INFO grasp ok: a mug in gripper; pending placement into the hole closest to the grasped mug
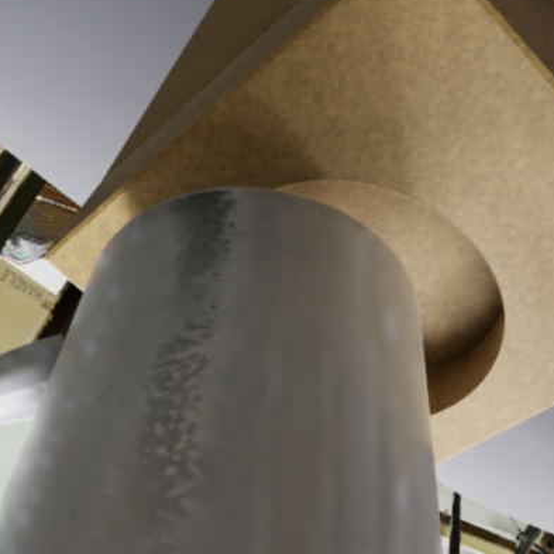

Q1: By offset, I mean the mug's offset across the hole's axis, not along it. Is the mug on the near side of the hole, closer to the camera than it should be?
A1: Yes
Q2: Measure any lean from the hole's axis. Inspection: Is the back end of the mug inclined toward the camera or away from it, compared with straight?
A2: The back end is inclined 4.7° away from the camera.
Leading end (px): (257, 306)
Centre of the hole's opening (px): (349, 312)
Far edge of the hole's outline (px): (308, 411)
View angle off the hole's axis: 40.4°
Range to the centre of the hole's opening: 24.2 cm
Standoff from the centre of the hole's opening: 18.4 mm
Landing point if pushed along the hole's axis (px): (278, 258)
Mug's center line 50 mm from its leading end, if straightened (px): (181, 474)
